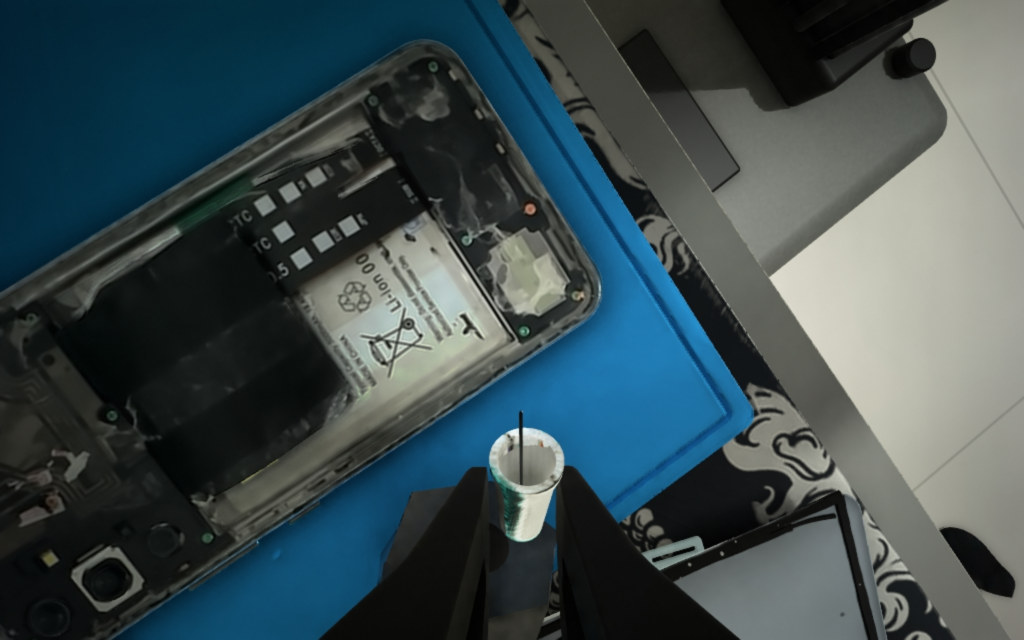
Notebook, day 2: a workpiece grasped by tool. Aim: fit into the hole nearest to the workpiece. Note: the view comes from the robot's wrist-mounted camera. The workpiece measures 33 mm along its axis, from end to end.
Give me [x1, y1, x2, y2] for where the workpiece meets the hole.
[320, 310, 650, 640]
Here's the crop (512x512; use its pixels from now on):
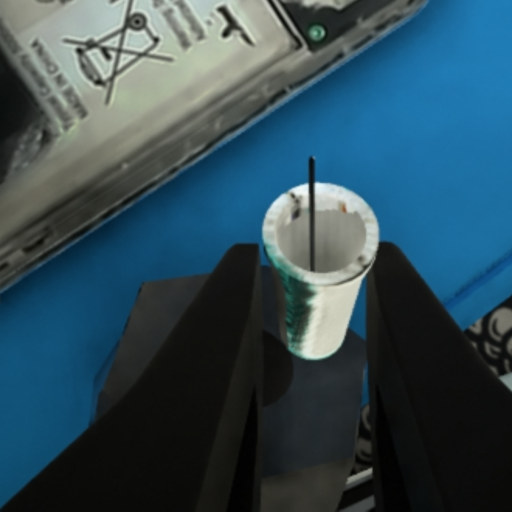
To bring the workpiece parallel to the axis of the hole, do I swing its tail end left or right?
Right
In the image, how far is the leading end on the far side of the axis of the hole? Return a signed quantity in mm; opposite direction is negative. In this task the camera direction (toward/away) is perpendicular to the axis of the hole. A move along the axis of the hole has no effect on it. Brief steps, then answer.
Leading end at (312, 331), hole at (242, 364)
Gap along the axis ≈ 7.0 mm
Pushed straight in, it lands at (300, 370)
Its miss has a component of 11.0 px away from the camera
Scale that way ≈ 6.77 px/mm
Offset = 11.0 / 6.77 = 1.6 mm
=> 1.6
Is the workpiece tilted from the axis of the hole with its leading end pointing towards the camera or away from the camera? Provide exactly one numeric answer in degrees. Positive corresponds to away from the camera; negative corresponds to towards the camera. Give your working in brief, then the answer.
Leading end at (312, 331)
30 mm back along its center line: (322, 183)
If it were straight, that would be at (374, 131)
The difference has a component of 53.5 px towards the camera
At about 6.33 px/mm, that's 53.5 / 6.33 = 8.5 mm
Its tail end leans asin(8.5 / 30) = 16° that way, so its leading end points away from the camera
=> 16
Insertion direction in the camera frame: [-0.20, 0.83, 0.52]
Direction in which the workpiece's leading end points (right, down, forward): [-0.02, 0.69, 0.72]
